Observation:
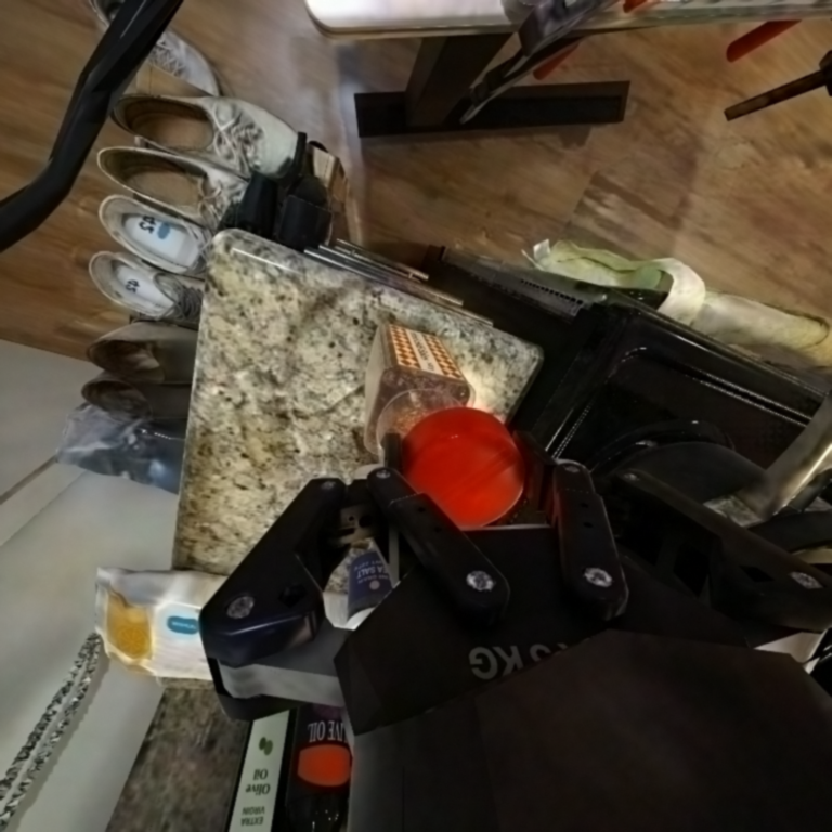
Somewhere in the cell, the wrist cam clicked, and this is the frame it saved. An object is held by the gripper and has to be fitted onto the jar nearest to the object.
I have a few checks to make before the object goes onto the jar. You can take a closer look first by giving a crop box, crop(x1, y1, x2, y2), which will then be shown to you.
crop(330, 330, 550, 550)
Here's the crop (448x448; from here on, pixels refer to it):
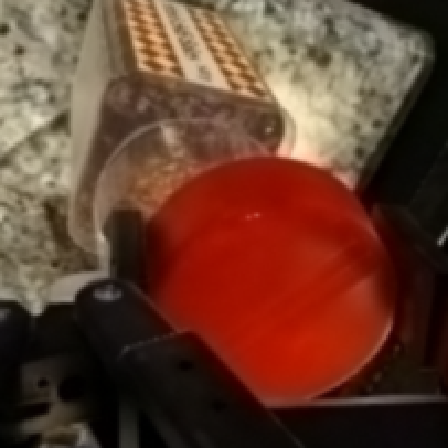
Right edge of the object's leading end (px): (369, 225)
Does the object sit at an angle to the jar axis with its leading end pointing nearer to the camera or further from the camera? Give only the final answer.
Further
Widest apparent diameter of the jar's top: 202 px
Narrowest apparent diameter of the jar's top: 164 px
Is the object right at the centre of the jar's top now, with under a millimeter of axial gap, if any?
No
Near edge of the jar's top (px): (169, 165)
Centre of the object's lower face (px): (254, 260)
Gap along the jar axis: 0.82 cm
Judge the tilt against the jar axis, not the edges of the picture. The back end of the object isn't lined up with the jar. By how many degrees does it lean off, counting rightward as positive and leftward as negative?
-3.0°
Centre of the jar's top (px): (199, 248)
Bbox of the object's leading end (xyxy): [137, 155, 371, 350]
